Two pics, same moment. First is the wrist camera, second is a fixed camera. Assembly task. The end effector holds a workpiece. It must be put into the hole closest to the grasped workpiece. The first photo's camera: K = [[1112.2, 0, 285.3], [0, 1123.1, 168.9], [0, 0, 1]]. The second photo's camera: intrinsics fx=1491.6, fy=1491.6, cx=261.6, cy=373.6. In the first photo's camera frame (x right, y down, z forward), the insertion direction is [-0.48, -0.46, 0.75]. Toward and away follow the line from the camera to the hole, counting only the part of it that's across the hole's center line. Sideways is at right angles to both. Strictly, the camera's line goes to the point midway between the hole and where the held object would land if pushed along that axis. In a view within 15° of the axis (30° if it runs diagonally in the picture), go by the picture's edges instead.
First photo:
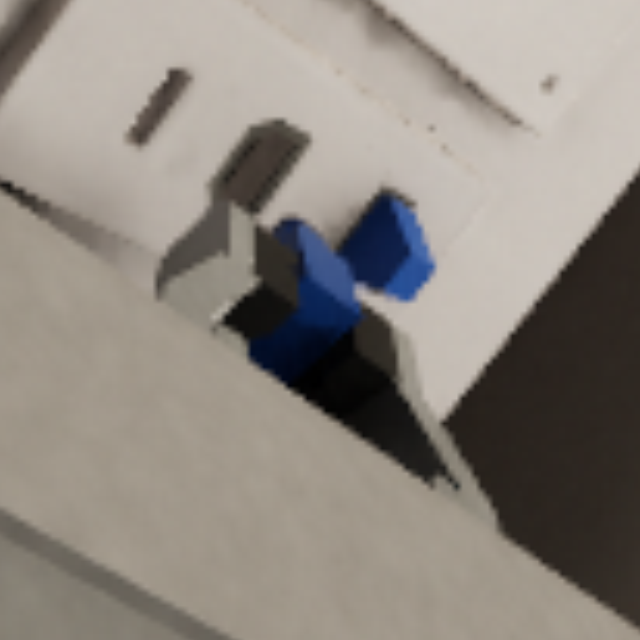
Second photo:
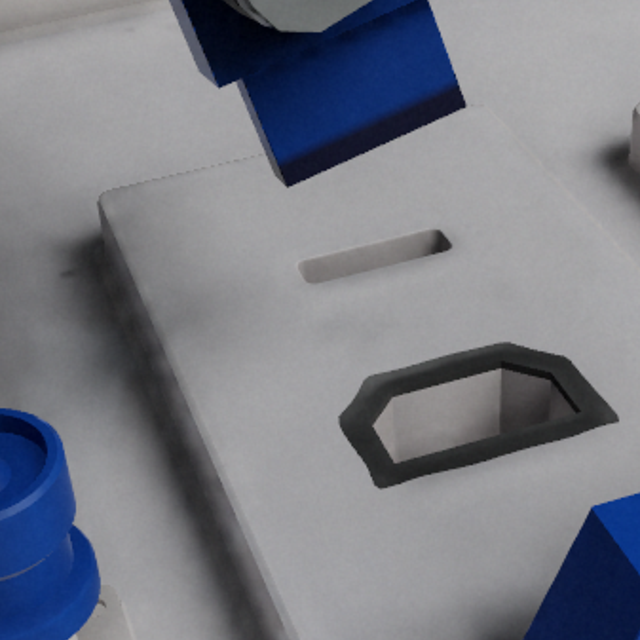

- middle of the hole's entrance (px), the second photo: (468, 405)
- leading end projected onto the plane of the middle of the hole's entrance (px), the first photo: (211, 183)
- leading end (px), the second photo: (366, 139)
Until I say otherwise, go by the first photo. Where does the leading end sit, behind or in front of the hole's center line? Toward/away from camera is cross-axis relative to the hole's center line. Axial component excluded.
in front
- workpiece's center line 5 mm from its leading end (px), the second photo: (344, 85)
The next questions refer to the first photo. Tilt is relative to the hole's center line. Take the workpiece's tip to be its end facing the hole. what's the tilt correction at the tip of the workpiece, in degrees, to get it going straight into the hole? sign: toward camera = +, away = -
+17°
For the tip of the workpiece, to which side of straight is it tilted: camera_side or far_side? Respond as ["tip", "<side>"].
["tip", "far_side"]
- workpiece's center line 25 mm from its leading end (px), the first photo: (288, 336)
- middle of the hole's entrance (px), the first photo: (255, 170)
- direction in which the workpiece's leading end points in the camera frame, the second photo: [0.38, 0.86, 0.34]
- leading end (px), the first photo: (275, 253)
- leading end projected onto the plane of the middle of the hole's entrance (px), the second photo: (378, 379)
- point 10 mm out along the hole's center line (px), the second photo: (468, 319)
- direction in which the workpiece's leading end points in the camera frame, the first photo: [-0.09, -0.45, 0.89]
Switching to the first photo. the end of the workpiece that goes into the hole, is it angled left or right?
right
